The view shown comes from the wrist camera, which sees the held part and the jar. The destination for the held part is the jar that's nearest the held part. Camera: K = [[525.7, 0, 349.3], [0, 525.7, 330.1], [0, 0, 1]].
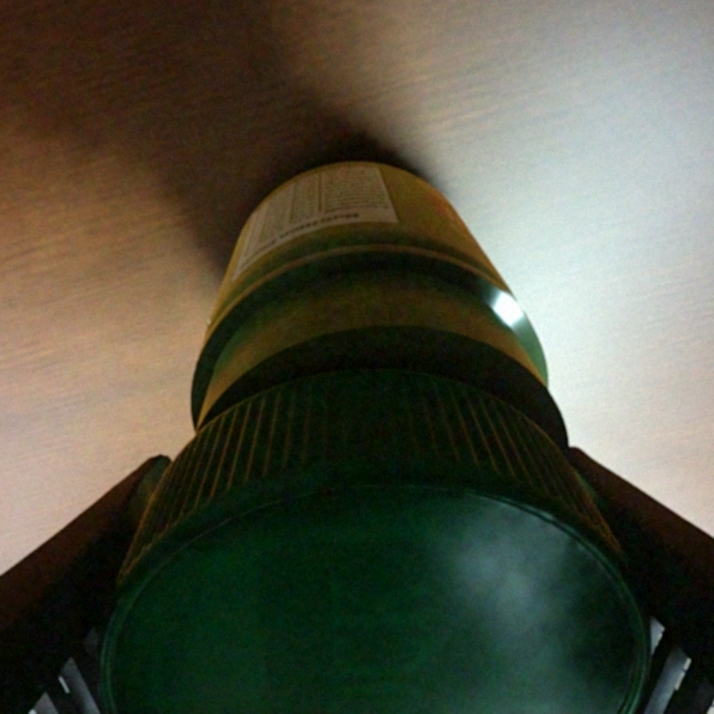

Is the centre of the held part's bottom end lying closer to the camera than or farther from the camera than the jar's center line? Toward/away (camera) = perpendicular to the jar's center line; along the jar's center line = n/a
Farther
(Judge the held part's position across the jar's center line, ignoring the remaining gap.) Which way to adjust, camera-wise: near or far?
Near.
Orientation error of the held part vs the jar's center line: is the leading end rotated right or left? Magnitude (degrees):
0°
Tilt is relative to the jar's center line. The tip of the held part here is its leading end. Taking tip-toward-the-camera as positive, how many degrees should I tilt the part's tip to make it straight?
8 degrees
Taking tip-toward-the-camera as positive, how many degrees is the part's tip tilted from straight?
-8 degrees
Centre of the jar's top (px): (381, 489)
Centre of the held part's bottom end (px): (367, 562)
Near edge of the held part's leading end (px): (345, 368)
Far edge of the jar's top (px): (391, 601)
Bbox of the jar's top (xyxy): [187, 325, 572, 601]
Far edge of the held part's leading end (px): (382, 703)
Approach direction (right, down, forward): [-0.05, -0.52, 0.85]
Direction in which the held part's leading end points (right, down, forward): [-0.03, -0.39, 0.92]
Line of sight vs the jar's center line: 48°
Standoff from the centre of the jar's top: 7.2 mm
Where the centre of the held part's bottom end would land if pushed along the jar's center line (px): (364, 524)
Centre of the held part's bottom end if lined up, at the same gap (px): (386, 527)
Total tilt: 8°
